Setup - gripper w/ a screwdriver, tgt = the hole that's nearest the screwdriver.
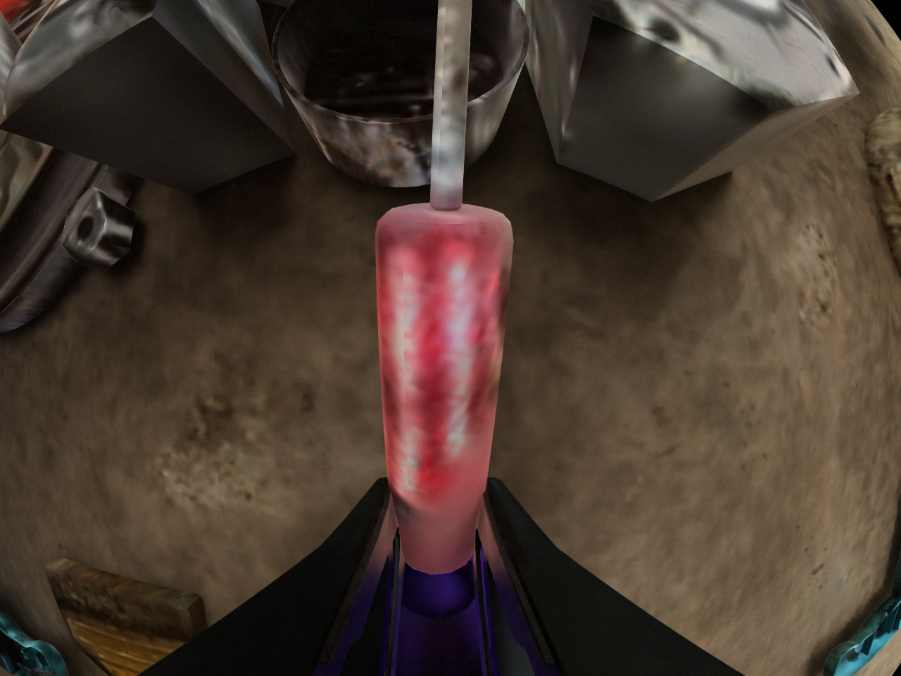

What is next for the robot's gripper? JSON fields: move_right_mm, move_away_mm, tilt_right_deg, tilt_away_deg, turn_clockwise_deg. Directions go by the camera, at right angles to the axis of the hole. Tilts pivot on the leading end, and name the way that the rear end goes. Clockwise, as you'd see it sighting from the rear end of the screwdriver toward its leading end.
{"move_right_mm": 0.4, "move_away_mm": -0.1, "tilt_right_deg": 1, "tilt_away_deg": 1, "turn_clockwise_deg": 0}
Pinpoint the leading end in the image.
(435, 544)
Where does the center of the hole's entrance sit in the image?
(435, 580)
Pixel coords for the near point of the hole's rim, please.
(433, 618)
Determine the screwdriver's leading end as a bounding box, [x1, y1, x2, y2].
[397, 516, 474, 576]
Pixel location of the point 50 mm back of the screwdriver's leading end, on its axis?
(440, 390)
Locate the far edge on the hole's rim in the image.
(437, 545)
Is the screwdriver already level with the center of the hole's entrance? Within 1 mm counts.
No
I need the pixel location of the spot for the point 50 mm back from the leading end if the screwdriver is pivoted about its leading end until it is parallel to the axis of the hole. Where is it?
(444, 389)
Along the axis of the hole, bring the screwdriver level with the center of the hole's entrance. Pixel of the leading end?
(433, 579)
